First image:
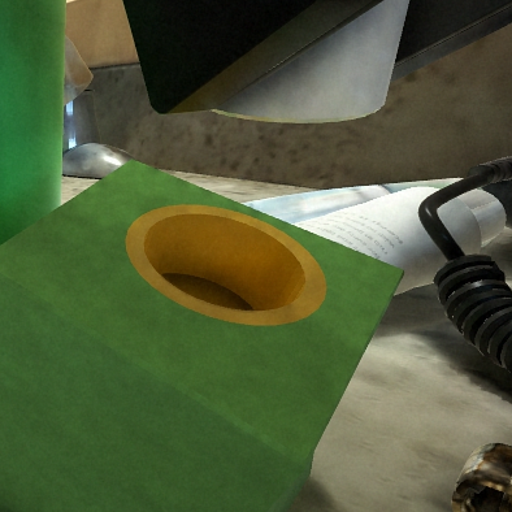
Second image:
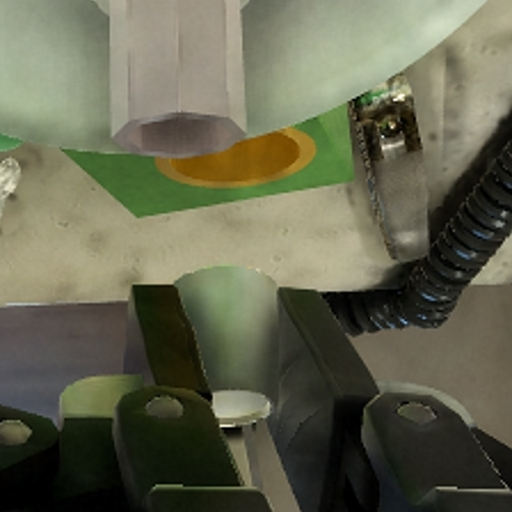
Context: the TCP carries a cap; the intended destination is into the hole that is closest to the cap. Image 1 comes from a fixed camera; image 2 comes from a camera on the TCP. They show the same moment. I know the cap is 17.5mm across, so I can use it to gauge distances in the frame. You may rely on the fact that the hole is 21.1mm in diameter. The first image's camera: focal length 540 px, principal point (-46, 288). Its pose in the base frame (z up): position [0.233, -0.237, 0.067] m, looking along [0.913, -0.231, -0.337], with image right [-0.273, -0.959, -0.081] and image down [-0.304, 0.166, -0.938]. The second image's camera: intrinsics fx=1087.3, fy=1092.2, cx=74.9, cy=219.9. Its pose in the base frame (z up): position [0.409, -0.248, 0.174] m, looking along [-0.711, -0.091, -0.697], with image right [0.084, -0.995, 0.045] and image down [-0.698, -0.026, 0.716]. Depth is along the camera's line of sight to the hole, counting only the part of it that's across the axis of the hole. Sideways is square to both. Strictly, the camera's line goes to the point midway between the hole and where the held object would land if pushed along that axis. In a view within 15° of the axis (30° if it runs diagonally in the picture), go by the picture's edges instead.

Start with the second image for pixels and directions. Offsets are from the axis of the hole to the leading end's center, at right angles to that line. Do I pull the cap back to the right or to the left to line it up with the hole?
right
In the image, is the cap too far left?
Yes
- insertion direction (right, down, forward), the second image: [-0.01, -0.93, 0.36]
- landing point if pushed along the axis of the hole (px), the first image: (208, 266)
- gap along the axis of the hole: 22.6 mm
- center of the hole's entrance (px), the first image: (221, 257)
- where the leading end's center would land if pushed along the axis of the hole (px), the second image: (214, 159)
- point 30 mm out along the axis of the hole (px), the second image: (247, 335)
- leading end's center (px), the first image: (282, 102)
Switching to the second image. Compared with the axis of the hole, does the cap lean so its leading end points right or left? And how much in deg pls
left, 1°
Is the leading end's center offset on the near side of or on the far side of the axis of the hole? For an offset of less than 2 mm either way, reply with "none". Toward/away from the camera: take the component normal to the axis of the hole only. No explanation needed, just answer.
none
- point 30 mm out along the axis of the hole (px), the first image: (331, 22)
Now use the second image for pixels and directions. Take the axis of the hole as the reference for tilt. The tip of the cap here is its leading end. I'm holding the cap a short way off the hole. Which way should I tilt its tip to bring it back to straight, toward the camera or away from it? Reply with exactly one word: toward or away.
toward
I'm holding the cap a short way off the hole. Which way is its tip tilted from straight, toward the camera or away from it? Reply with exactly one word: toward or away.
away
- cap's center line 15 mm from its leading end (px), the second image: (228, 379)
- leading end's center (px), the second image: (222, 291)
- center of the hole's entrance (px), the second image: (234, 156)
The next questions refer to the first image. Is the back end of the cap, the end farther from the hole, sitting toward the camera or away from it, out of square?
Away from it
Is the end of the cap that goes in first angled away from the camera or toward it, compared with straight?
toward
